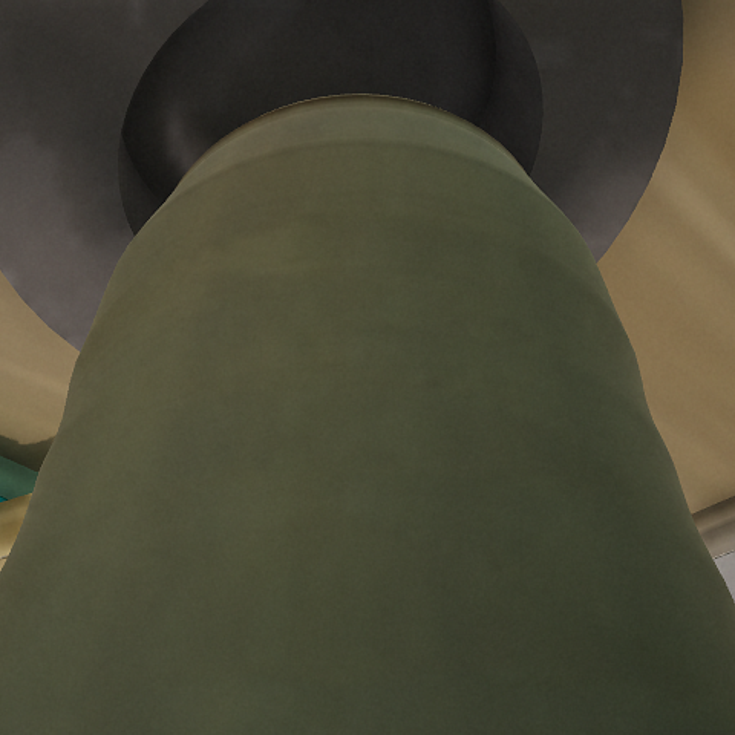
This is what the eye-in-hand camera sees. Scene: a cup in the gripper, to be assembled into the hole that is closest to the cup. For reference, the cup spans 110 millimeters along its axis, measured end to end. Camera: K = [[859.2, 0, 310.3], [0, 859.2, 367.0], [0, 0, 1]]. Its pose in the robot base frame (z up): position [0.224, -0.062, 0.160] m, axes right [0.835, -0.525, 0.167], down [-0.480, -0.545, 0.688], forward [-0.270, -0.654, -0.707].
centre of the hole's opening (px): (334, 168)
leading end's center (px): (349, 256)
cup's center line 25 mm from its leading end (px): (349, 360)
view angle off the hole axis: 33°
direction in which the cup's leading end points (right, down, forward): [0.03, -0.71, 0.71]
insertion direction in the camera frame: [-0.17, -0.69, 0.71]
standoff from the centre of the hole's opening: 15.8 mm
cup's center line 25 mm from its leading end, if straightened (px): (382, 357)
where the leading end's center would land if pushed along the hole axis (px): (331, 204)

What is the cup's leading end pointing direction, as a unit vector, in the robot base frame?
[0.17, -0.09, -0.98]

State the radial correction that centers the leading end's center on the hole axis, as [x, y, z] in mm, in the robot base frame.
[4.3, 6.0, 0.0]

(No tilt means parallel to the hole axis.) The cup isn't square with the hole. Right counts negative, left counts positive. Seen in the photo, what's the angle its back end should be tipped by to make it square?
-11°

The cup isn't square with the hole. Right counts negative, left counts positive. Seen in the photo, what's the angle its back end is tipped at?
11°

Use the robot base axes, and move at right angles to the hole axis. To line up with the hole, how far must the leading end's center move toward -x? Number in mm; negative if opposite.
-4.3

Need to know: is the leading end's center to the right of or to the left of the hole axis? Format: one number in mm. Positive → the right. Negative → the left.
-2.6

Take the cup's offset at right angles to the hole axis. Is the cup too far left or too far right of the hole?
left

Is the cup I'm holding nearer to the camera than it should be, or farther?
It's farther than it should be.
